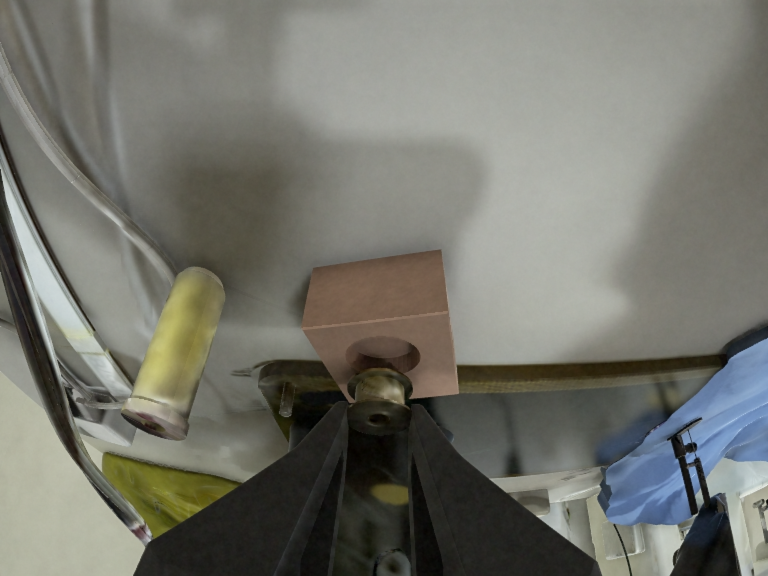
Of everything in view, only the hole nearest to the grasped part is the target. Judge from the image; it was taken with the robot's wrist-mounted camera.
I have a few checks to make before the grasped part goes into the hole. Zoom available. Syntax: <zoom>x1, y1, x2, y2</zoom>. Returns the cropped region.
<zoom>290, 290, 440, 440</zoom>
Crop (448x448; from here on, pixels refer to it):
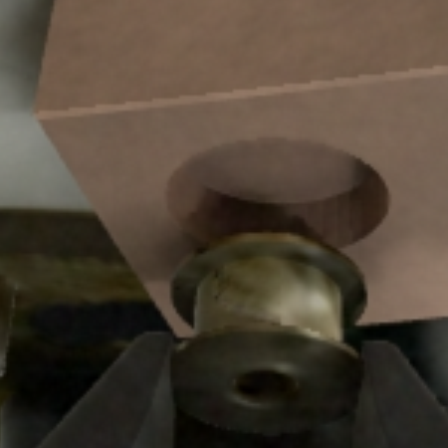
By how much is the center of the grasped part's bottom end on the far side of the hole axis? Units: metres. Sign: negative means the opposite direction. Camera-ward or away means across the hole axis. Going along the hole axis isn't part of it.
+0.0092
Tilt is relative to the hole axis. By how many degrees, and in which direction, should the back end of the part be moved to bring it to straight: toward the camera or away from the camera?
7°, away from the camera
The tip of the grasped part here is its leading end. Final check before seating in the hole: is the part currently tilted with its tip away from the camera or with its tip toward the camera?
It is tilted with its tip 7° away from the camera.
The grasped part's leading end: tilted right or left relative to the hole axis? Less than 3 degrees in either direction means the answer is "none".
none
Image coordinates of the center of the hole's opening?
[277, 203]
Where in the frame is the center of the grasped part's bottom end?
[269, 292]
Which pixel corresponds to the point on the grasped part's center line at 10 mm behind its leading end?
[266, 373]
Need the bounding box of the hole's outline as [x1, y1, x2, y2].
[165, 138, 389, 258]
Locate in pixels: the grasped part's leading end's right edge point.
[367, 294]
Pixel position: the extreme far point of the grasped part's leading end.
[267, 343]
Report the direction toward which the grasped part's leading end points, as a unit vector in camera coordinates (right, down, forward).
[0.02, -0.65, 0.76]
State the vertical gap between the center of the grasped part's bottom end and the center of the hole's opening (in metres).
0.0053 m
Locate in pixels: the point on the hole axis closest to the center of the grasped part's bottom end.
[275, 248]
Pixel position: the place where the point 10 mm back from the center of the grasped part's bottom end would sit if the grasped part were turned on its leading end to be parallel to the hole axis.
[266, 379]
